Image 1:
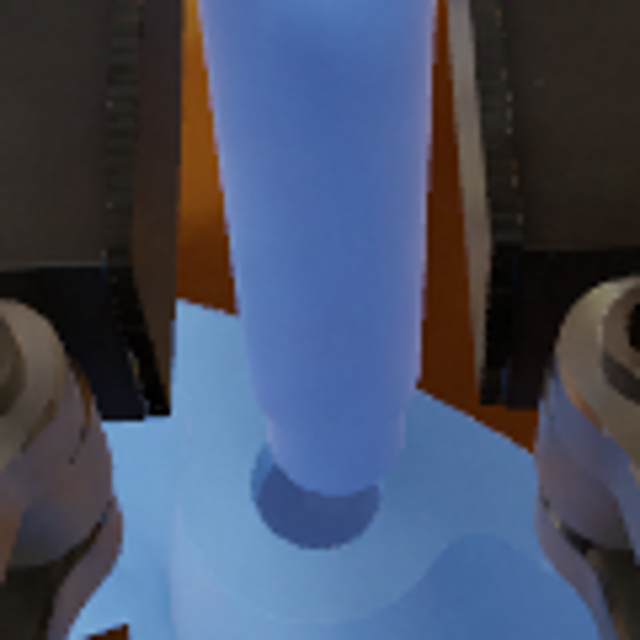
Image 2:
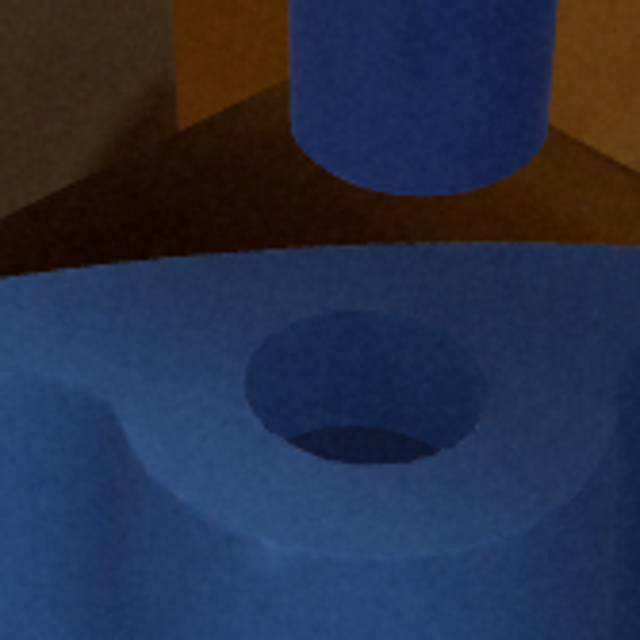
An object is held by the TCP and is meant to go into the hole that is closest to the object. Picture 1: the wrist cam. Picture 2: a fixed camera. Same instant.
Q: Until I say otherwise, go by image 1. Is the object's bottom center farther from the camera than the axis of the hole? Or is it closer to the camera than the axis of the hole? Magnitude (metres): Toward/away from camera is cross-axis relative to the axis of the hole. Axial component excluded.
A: 0.0006 m closer
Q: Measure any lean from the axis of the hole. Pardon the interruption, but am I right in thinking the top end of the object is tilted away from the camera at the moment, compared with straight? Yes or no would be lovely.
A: Yes
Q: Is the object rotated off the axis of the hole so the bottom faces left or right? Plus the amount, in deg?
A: 0.3° right
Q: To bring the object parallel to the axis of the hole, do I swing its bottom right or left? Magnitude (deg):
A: 0.3° left
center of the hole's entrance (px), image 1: (318, 481)
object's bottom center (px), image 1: (336, 431)
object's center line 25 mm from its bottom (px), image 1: (332, 344)
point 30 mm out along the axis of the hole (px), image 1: (313, 403)
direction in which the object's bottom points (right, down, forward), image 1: [0.04, 0.64, 0.77]
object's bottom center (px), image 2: (418, 136)
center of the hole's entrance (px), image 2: (366, 384)
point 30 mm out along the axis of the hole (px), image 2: (390, 30)
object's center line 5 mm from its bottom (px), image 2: (421, 70)
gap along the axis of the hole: 0.0213 m
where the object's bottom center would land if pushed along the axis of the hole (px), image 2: (399, 376)
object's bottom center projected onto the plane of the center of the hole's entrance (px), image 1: (337, 485)
